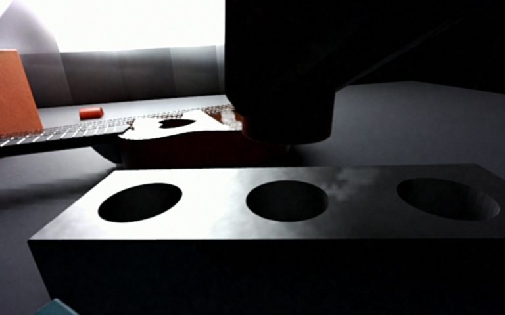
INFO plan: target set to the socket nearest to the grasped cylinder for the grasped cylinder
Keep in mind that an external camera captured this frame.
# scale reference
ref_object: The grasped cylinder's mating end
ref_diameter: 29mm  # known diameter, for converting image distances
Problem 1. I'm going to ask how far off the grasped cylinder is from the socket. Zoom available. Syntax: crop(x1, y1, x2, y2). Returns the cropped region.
crop(210, 60, 400, 250)
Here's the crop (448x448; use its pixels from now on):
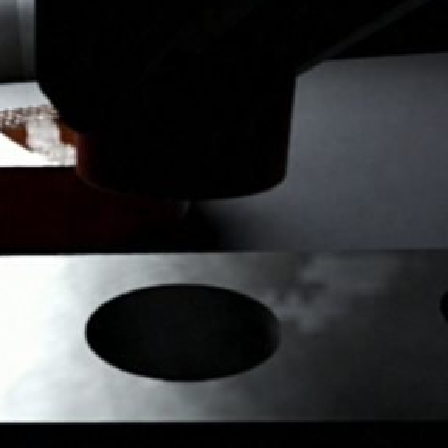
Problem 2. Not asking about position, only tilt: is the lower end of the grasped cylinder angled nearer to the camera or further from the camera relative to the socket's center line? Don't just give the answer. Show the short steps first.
Lower end at (179, 174)
10 mm back along its center line: (182, 102)
If it were straight, that would be at (178, 102)
The difference has a component of 0.6 px further from the camera
At about 1.38 px/mm, that's 0.6 / 1.38 = 0.4 mm
Its top leans asin(0.4 / 10) = 2° that way, so its lower end points nearer to the camera
Answer: nearer
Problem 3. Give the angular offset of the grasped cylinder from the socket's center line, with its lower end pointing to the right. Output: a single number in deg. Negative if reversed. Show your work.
Lower end at (179, 174)
10 mm back along its center line: (182, 102)
If it were straight, that would be at (178, 102)
The difference has a component of 3.5 px to the right
At about 7.49 px/mm, that's 3.5 / 7.49 = 0.5 mm
Its top leans asin(0.5 / 10) = 3° that way, so its lower end points to the left
Answer: -3
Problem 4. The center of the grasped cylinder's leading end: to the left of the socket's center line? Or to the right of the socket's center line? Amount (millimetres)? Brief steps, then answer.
Lower end at (179, 174), socket at (181, 326)
Gap along the axis ≈ 23.9 mm
Pushed straight in, it lands at (180, 324)
Its miss has a component of 1.8 px to the left
Scale that way ≈ 6.61 px/mm
Offset = 1.8 / 6.61 = 0.3 mm
Answer: 0.3 mm left
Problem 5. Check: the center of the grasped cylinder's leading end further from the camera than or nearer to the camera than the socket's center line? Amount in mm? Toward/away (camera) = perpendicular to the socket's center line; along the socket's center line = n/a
0.6 mm further
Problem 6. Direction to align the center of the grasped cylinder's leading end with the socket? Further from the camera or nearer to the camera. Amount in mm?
0.6 mm nearer
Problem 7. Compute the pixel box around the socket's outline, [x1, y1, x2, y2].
[84, 283, 282, 381]
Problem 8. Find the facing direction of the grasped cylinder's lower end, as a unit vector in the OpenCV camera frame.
[0.00, 0.95, 0.33]
